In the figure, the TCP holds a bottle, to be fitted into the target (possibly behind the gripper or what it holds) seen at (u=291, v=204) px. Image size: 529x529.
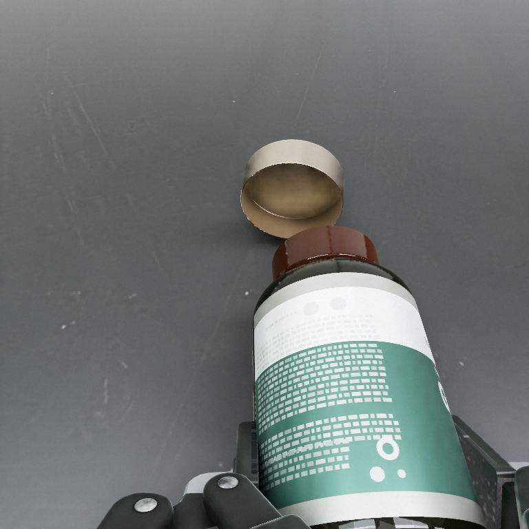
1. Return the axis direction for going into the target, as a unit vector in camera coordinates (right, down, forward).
[0.11, -0.77, 0.63]

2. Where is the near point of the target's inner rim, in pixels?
(292, 162)

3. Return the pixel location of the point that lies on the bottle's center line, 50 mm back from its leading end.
(340, 366)

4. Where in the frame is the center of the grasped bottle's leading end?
(323, 263)

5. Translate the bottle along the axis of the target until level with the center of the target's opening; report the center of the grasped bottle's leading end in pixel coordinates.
(325, 196)

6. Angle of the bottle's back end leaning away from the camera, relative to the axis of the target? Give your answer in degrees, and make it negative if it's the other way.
-1.8

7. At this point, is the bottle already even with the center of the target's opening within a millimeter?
No

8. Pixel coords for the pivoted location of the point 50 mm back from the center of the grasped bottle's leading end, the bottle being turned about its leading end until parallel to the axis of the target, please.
(320, 367)

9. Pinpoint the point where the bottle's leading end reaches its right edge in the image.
(375, 261)

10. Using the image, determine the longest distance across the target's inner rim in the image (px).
100 px

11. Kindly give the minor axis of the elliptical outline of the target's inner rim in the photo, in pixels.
74 px

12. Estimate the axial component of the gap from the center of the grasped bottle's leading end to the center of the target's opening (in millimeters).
44 mm

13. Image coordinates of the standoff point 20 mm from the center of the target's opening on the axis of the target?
(288, 232)

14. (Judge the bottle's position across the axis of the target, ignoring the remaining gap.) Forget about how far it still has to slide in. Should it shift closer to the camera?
No
